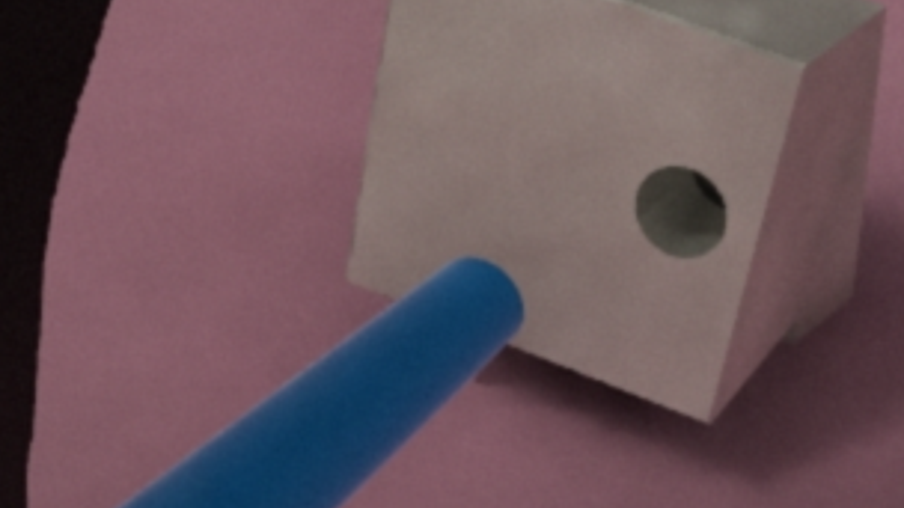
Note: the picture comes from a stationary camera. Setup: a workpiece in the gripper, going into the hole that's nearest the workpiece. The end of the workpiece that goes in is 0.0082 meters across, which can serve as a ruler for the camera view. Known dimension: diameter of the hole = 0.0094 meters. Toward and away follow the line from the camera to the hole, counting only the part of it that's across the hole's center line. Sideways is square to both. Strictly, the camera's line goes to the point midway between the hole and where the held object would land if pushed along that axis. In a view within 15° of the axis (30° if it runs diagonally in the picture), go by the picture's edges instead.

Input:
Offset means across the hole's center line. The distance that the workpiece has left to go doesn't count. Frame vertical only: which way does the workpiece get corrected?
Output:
Toward the bottom
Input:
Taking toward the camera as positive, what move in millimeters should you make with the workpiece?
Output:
3.1 mm
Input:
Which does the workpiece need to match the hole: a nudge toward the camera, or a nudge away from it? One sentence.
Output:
It needs a nudge toward the camera.
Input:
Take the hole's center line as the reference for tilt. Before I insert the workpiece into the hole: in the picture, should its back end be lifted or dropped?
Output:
Lifted
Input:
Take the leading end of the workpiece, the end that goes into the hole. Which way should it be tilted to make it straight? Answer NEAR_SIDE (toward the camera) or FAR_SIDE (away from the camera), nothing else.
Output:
FAR_SIDE
